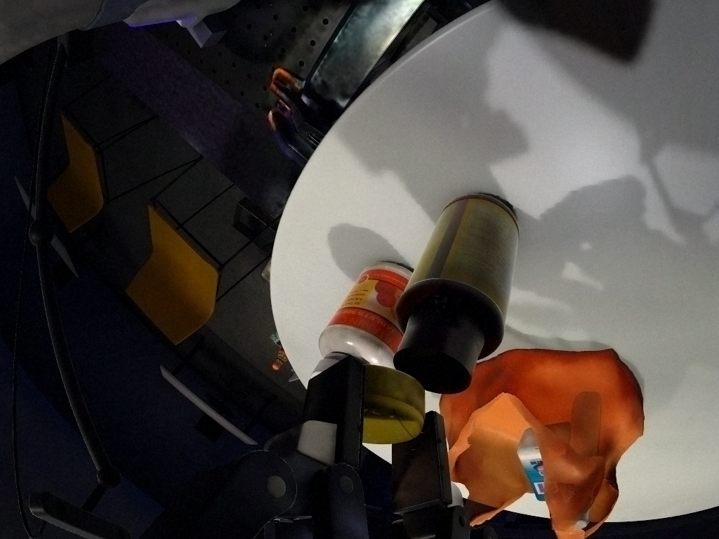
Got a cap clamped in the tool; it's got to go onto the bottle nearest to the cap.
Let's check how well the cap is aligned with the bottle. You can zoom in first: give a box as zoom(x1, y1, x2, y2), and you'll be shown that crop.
zoom(270, 230, 570, 530)
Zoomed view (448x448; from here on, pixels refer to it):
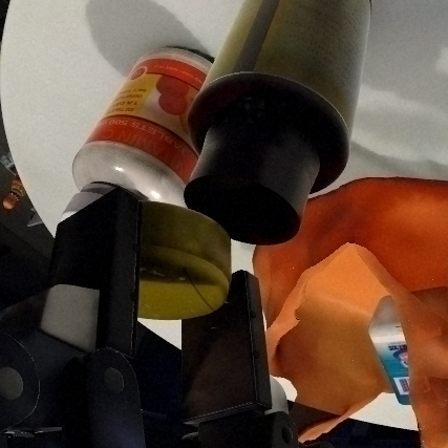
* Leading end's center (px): (152, 241)
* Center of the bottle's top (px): (240, 212)
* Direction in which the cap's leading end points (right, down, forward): [0.15, -0.67, 0.73]
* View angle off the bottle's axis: 60°
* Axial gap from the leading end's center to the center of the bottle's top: 17 mm
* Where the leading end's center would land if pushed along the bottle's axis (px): (177, 190)

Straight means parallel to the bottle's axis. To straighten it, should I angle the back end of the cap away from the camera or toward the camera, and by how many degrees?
Away from the camera, 3 degrees

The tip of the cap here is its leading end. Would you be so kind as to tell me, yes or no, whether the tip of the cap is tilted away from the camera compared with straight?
Yes

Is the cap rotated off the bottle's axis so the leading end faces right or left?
Left

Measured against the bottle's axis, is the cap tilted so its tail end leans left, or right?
Right
